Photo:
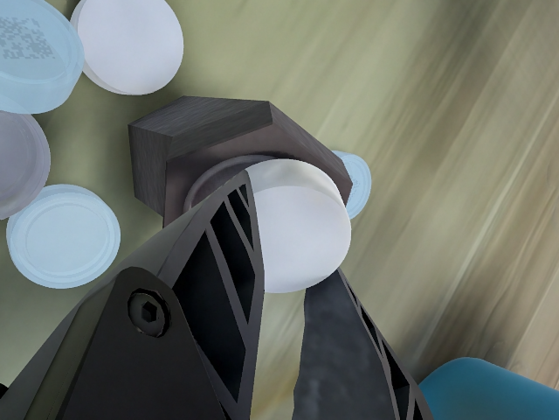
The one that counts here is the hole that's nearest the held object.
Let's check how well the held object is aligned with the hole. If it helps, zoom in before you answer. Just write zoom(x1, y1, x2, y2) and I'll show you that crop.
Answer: zoom(150, 0, 460, 310)
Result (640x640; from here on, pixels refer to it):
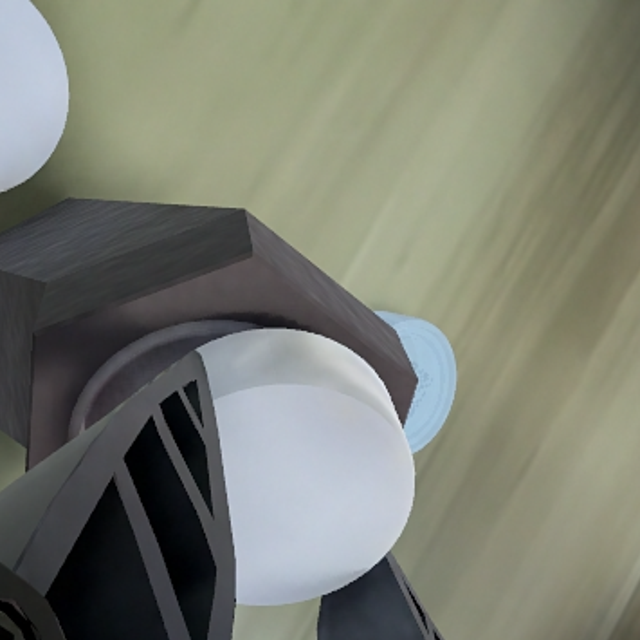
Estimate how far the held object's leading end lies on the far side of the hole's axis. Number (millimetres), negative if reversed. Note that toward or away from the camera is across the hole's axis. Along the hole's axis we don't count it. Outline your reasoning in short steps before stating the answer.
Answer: Leading end at (266, 444), hole at (215, 452)
Gap along the axis ≈ 4.5 mm
Pushed straight in, it lands at (263, 424)
Its miss has a component of 22.3 px toward the camera
Scale that way ≈ 6.47 px/mm
Offset = 22.3 / 6.47 = 3.4 mm
Answer: -3.4
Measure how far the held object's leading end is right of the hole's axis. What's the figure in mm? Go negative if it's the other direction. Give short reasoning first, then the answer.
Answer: Leading end at (266, 444), hole at (215, 452)
Gap along the axis ≈ 4.5 mm
Pushed straight in, it lands at (263, 424)
Its miss has a component of 50.4 px right
Scale that way ≈ 7.76 px/mm
Offset = 50.4 / 7.76 = 6.5 mm
Answer: 6.5
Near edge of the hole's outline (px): (200, 332)
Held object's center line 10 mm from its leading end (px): (275, 494)
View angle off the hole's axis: 34°
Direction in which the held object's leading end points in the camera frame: [-0.10, -0.56, 0.82]
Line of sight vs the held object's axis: 35°
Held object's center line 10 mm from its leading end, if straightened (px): (274, 493)
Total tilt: 1°
